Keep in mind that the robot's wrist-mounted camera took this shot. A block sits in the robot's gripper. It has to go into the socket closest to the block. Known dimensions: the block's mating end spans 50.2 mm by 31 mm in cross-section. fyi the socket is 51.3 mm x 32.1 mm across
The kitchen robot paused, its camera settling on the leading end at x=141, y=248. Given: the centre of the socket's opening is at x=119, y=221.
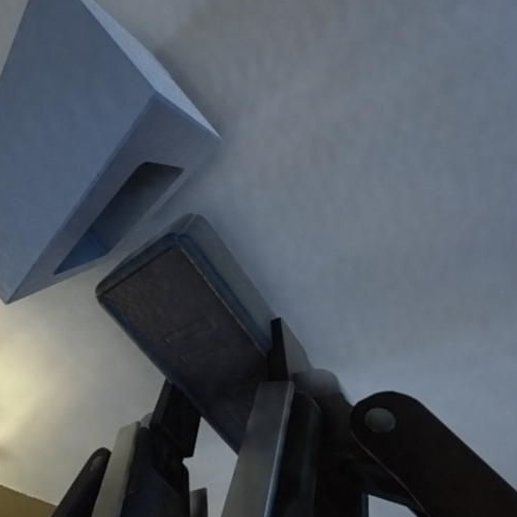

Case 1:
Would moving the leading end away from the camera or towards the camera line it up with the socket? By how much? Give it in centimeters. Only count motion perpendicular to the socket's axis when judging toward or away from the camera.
Towards, 1.6 cm

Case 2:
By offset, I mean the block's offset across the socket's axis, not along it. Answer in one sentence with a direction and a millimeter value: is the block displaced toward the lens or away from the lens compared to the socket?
It is displaced 16 mm away from the lens.

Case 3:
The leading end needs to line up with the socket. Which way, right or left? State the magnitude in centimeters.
0.0 cm

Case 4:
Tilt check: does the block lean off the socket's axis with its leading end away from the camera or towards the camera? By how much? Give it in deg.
Towards, 13 degrees

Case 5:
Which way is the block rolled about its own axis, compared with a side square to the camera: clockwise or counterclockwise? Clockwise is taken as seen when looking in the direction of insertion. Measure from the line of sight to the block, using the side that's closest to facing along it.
Counterclockwise
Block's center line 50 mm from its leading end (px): x=212, y=335
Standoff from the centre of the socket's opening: 0.9 cm
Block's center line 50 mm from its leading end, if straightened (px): x=219, y=343
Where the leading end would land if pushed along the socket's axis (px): x=127, y=230
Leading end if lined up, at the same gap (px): x=136, y=242
